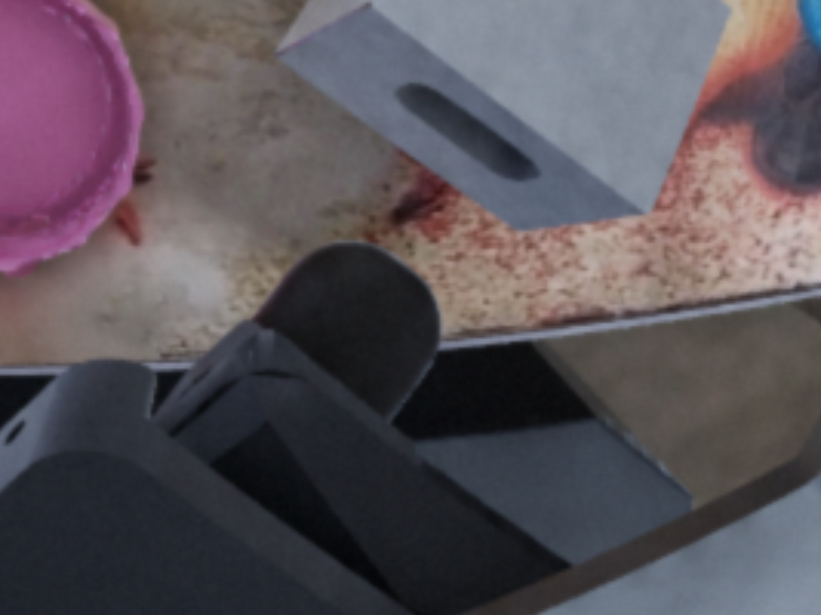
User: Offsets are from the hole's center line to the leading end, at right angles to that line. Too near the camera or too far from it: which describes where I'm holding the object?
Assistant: Too near the camera.
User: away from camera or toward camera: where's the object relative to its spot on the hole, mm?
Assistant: toward camera, 7 mm
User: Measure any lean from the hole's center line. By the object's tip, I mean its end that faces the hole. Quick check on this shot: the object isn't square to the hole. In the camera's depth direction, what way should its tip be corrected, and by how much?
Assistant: Away from the camera, 6°
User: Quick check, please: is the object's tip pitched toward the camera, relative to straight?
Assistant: Yes
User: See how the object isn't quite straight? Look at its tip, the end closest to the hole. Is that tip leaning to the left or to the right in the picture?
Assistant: Right
